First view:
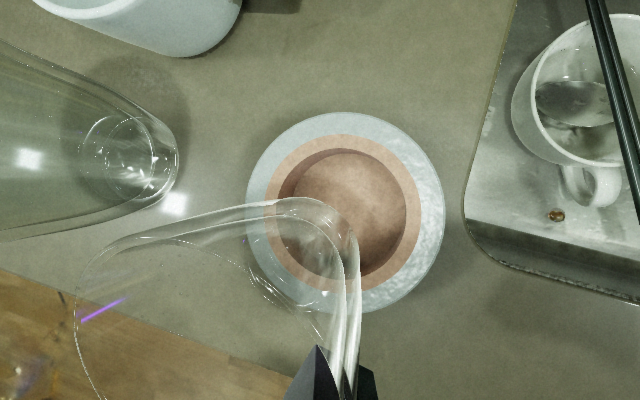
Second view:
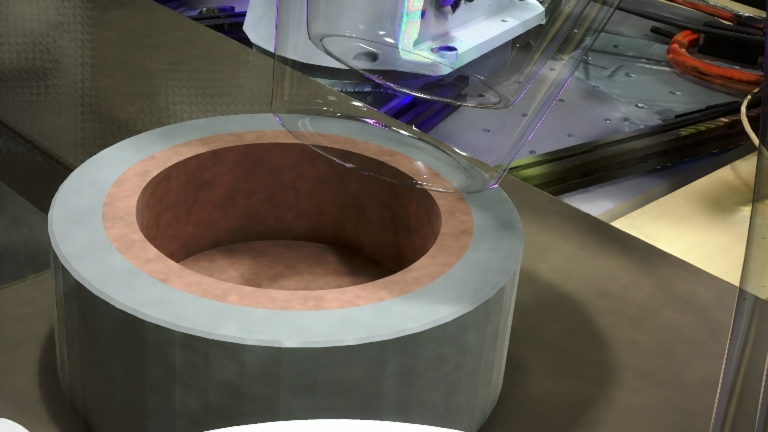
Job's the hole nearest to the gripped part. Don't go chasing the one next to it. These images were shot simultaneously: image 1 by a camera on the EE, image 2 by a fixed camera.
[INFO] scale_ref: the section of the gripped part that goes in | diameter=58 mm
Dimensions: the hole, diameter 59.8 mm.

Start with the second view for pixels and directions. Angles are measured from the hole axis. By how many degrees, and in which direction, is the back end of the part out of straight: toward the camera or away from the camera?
11°, away from the camera

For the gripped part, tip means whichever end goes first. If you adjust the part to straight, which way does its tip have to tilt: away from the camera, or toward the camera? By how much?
Away from the camera, 11 degrees

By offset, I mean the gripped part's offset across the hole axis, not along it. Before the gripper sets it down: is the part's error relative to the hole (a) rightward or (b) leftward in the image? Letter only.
a

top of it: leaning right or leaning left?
right

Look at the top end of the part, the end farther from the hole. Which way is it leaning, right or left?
Right

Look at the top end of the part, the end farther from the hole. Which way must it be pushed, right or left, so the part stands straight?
Left

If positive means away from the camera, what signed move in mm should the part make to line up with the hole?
-5 mm

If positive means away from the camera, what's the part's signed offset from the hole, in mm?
+5 mm

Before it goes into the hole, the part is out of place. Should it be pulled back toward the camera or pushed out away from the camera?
Pulled back
